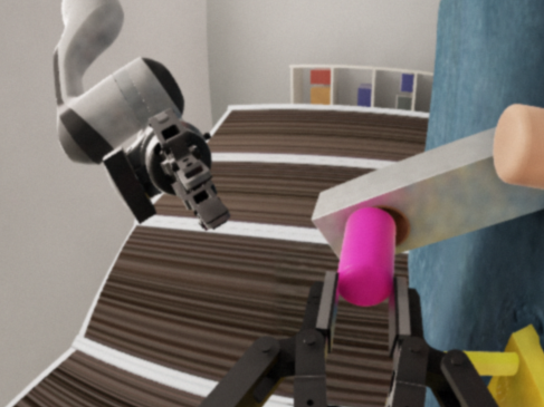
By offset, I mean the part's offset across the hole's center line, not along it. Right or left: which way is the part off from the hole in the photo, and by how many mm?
Left, 7.2 mm

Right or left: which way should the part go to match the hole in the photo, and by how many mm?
Right, 7.2 mm

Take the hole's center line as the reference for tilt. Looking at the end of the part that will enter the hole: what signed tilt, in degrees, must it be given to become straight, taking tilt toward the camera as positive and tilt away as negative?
4°

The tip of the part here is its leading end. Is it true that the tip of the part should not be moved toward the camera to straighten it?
No

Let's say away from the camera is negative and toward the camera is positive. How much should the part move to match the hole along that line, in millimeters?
-1.6 mm

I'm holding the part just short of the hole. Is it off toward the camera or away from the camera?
It's off toward the camera.

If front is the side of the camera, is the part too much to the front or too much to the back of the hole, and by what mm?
Too much to the front, 1.6 mm.
